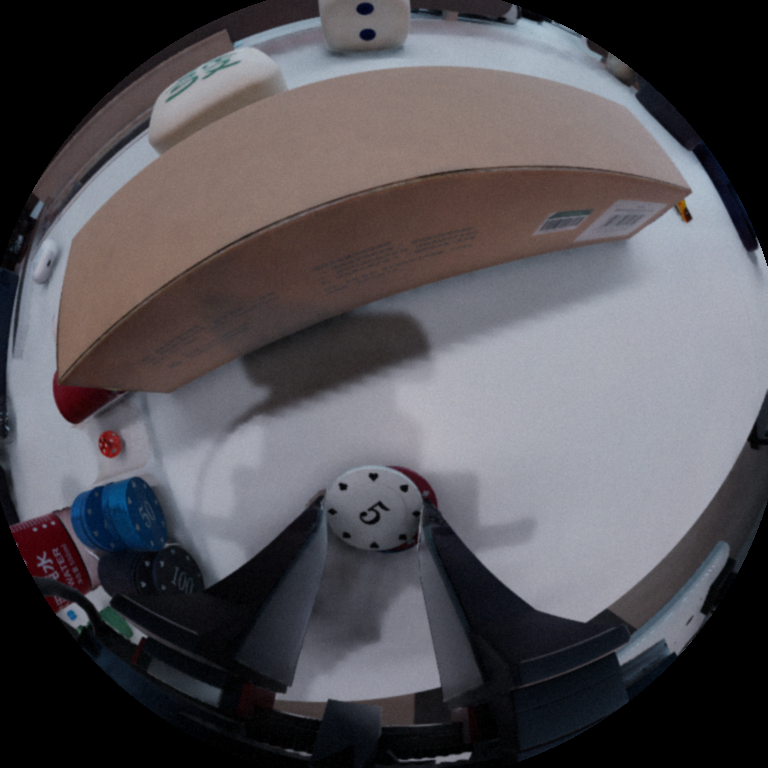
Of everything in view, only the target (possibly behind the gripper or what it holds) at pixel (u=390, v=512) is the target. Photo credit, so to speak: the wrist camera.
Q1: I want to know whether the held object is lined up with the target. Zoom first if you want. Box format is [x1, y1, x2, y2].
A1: [250, 430, 450, 630]
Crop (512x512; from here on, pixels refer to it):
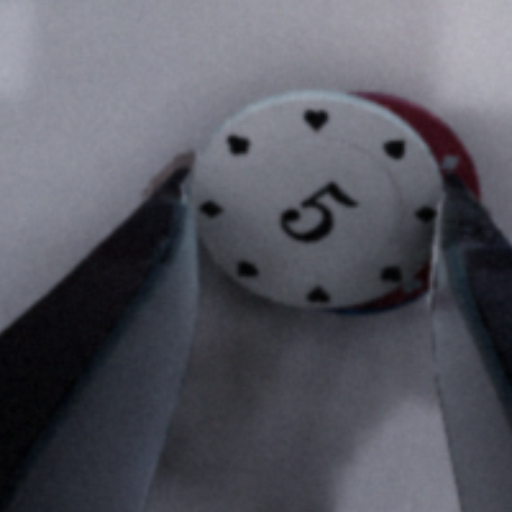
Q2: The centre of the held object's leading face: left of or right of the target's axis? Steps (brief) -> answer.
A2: Leading end at [317, 203], target at [360, 210]
Gap along the axis ≈ 2.8 mm
Pushed straight on, it lands at [318, 196]
Its miss has a component of 42.3 px left
Scale that way ≈ 6.32 px/mm
Offset = 42.3 / 6.32 = 6.7 mm
Final answer: left
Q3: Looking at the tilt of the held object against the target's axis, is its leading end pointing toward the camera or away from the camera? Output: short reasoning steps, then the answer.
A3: If it were straight, the held object would be seen about 24° from end-on
It's seen about 31° from end-on
Its back end leans 31 - 24 = 7° away from the camera, so its leading end points toward the camera
Final answer: toward
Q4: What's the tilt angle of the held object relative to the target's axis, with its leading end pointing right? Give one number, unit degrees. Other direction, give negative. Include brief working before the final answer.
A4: Leading end at [317, 203]
10 mm back along its center line: [313, 237]
If it were straight, that would be at [315, 230]
The difference has a component of 1.6 px left
At about 7.08 px/mm, that's 1.6 / 7.08 = 0.2 mm
Its back end leans asin(0.2 / 10) = 1° that way, so its leading end points right
Final answer: 1
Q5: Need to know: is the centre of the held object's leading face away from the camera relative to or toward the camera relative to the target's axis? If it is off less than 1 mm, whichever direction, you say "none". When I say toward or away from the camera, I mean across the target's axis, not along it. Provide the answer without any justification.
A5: toward
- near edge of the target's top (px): [363, 94]
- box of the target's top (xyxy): [238, 95, 481, 310]
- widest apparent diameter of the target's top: 244 px
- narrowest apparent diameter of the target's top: 213 px
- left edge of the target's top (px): [237, 206]
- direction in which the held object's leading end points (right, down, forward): [0.03, -0.08, 1.00]
